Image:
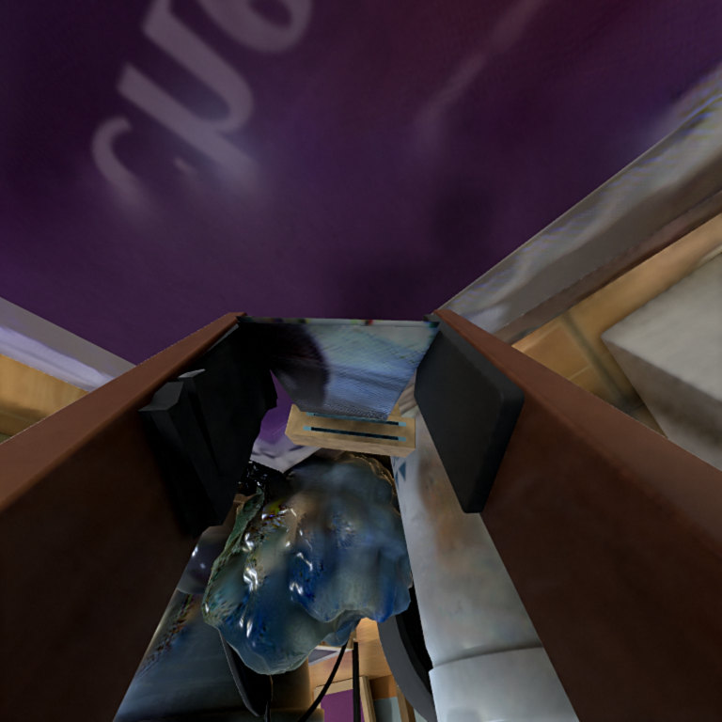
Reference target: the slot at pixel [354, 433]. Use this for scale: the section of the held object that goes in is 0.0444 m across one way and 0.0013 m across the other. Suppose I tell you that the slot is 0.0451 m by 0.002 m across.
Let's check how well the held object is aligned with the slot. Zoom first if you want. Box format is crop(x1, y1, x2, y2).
crop(170, 200, 450, 480)
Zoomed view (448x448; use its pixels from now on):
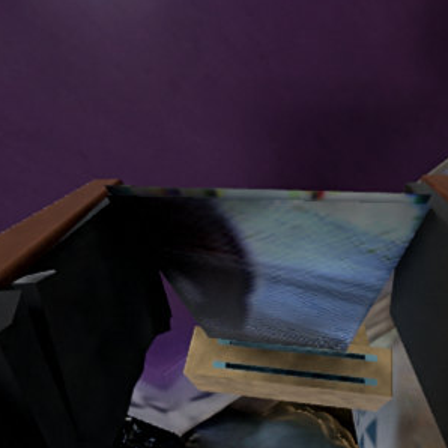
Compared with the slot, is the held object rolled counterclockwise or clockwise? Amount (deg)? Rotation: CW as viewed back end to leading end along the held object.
2° counterclockwise
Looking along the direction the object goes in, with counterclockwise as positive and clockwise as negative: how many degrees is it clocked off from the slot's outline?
2°
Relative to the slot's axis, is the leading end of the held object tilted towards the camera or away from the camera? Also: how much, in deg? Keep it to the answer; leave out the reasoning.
6° away
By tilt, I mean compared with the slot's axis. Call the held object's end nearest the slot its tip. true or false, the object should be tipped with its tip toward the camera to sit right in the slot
true
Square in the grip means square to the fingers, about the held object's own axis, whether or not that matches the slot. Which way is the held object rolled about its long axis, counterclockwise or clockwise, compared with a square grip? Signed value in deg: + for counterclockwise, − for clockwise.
-7
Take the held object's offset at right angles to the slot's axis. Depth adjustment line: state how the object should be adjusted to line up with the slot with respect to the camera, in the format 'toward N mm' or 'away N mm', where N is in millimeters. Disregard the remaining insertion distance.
toward 9 mm
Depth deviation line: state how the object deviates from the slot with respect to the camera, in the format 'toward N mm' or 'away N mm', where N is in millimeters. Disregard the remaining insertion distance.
away 9 mm
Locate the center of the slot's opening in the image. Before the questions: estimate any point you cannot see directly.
[294, 373]
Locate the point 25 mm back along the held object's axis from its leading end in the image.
[276, 323]
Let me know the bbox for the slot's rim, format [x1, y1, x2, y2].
[225, 362, 364, 384]
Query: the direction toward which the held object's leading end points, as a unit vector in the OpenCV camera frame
[-0.05, 0.41, 0.91]
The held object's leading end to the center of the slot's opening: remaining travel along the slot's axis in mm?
Hard to tell when looking along the axis: probably 0 to 13 mm. A look from the side would help.
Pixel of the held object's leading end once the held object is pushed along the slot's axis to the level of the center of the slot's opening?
[277, 346]
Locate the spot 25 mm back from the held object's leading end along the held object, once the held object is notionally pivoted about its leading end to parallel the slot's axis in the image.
[276, 314]
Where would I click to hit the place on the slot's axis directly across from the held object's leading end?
[294, 370]
